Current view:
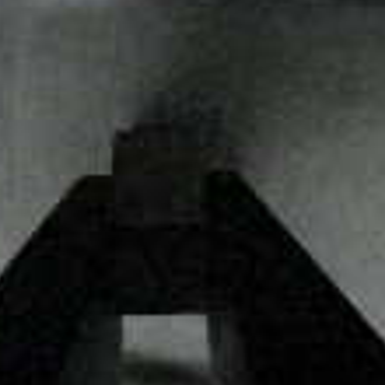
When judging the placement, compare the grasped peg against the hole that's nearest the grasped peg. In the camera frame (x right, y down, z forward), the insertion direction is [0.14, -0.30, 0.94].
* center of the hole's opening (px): [189, 172]
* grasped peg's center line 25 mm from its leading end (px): [159, 267]
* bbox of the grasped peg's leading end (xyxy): [132, 121, 190, 253]
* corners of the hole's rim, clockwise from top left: [168, 99], [226, 106], [208, 240], [154, 233]
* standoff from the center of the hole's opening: 1.2 mm
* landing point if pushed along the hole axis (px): [162, 185]
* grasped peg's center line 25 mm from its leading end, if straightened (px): [142, 288]

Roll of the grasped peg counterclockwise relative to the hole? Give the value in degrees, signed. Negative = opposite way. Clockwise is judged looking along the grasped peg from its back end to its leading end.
9

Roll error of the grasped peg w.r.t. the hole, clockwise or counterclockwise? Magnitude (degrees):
counterclockwise, 9°

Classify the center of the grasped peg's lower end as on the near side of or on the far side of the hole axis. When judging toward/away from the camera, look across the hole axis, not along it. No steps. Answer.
far side

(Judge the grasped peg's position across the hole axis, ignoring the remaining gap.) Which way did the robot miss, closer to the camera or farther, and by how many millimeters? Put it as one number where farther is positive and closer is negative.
+2.6 mm

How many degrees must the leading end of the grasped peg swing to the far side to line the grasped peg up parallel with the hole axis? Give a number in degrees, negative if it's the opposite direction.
-6

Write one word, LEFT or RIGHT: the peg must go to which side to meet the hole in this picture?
RIGHT

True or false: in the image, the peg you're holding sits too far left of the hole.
True

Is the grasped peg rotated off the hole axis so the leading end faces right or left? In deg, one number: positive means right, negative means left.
-3
